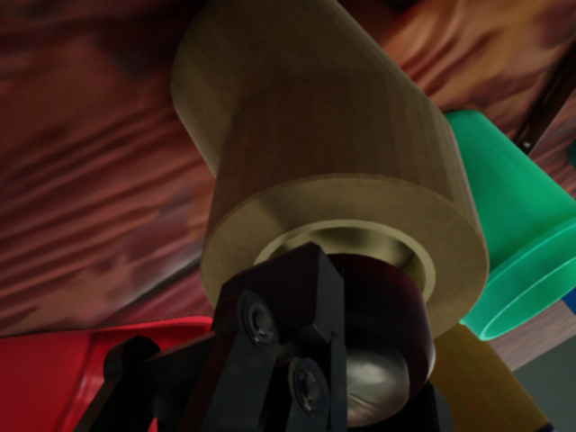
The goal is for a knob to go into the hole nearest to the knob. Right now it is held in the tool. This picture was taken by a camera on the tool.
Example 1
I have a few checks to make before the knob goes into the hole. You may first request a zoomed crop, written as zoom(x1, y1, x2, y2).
zoom(180, 80, 520, 420)
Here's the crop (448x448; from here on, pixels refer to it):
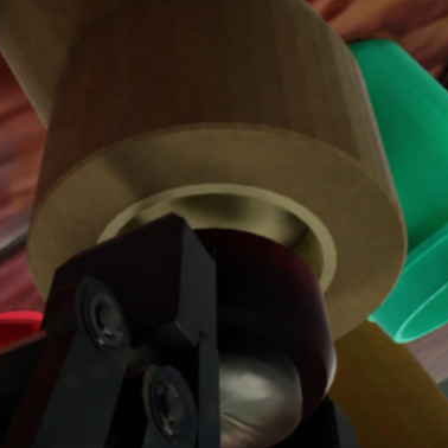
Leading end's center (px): (217, 304)
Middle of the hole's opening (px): (213, 269)
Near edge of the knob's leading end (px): (214, 227)
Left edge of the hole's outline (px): (105, 272)
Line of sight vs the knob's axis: 48 degrees
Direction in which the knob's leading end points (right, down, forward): [0.10, -0.62, 0.77]
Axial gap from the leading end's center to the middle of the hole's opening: 6.0 mm
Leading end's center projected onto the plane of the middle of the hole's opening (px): (215, 270)
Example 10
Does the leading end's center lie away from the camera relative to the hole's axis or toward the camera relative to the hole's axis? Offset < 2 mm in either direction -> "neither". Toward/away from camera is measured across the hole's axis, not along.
neither
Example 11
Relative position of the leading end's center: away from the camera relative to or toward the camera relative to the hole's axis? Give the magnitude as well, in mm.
Away, 0.2 mm
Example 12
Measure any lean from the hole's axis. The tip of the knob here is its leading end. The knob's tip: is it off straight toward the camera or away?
Away, by 6°.
